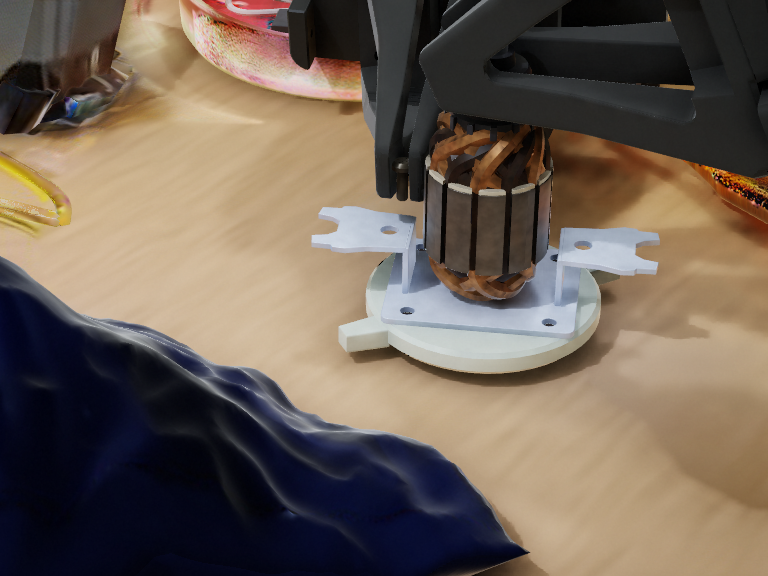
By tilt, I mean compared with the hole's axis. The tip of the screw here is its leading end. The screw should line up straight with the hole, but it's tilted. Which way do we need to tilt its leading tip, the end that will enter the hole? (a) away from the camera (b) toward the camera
a
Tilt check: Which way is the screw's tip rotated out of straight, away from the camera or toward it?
The tip is rotated 5° toward the camera.
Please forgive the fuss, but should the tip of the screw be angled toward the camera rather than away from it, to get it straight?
No
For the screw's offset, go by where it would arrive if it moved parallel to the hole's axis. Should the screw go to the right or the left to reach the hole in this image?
The left
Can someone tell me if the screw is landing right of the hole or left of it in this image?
It's landing right of it.
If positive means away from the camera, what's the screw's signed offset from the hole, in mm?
+1 mm
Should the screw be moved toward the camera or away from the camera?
toward the camera
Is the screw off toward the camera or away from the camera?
away from the camera
